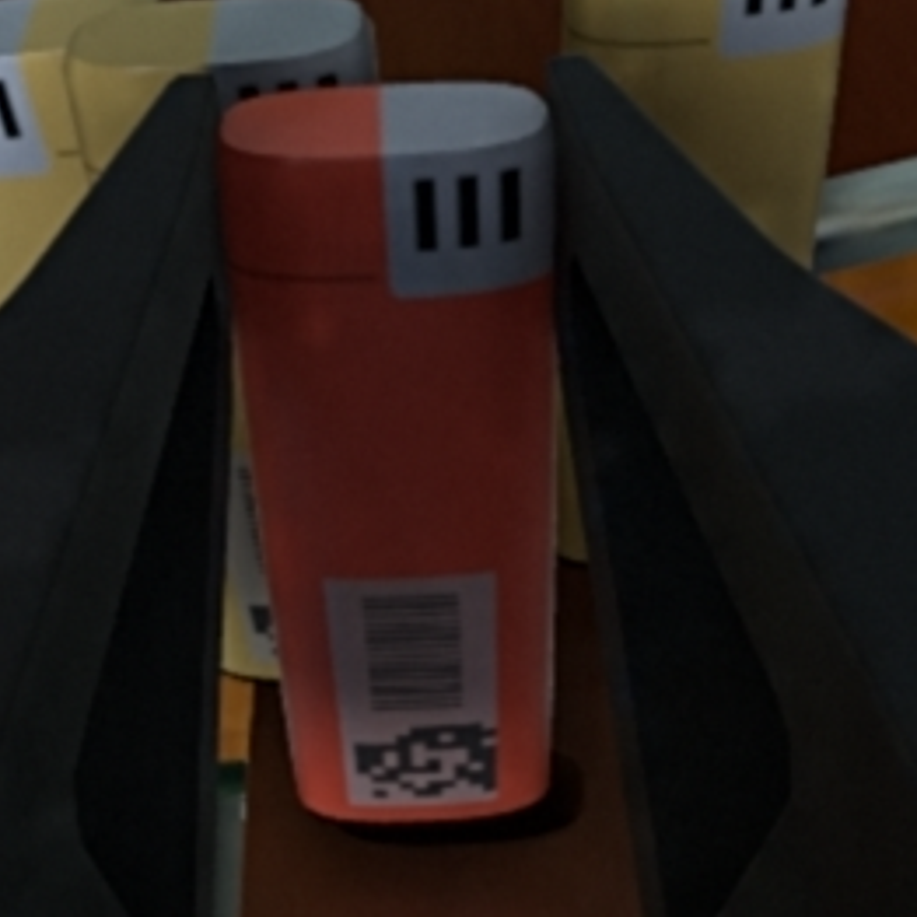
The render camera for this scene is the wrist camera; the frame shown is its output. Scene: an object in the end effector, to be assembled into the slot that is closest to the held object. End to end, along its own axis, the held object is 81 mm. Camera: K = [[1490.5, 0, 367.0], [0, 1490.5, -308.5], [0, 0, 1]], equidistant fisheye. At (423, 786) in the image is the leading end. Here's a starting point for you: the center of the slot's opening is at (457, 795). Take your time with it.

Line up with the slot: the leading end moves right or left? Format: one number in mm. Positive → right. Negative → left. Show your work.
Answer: Leading end at (423, 786), slot at (457, 795)
Gap along the axis ≈ 2.8 mm
Pushed straight in, it lands at (424, 799)
Its miss has a component of 33.7 px left
Scale that way ≈ 9.9 px/mm
Offset = 33.7 / 9.9 = 3.4 mm
Final answer: 3.4
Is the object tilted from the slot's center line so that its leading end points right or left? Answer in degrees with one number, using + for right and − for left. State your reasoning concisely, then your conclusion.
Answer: Leading end at (423, 786)
50 mm back along its center line: (402, 439)
If it were straight, that would be at (405, 483)
The difference has a component of 2.4 px left
At about 12.59 px/mm, that's 2.4 / 12.59 = 0.2 mm
Its tail end leans asin(0.2 / 50) = 0° that way
Final answer: 0
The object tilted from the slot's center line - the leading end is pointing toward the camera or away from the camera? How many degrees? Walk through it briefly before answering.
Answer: If it were straight, the object would be seen about 30° from end-on
It's seen about 36° from end-on
Its tail end leans 36 - 30 = 6° away from the camera, so its leading end points toward the camera
Final answer: Toward, 6 deg
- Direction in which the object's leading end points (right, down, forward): [0.06, 0.98, 0.21]
